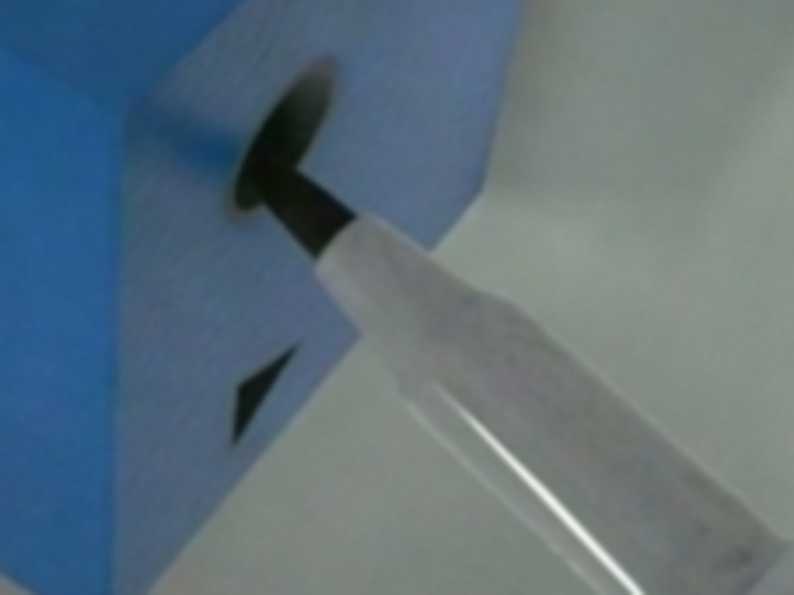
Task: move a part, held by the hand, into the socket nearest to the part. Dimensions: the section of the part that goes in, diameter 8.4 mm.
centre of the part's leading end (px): (253, 161)
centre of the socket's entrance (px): (283, 141)
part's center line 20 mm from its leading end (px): (517, 405)
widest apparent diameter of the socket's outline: 163 px
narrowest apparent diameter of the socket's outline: 51 px
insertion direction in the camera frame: [-0.87, -0.48, 0.11]
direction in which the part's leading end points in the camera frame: [-0.75, -0.64, 0.14]
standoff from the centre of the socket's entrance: 0.2 mm
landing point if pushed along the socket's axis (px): (251, 160)
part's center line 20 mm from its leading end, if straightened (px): (564, 341)

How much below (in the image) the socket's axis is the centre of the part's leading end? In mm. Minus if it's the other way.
1.8

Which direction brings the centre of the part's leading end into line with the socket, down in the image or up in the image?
up

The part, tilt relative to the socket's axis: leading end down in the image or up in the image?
up

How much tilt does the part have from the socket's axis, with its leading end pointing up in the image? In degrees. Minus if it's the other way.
12

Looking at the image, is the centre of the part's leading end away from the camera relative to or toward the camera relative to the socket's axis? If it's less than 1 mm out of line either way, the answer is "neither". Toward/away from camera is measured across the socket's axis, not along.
toward
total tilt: 12°
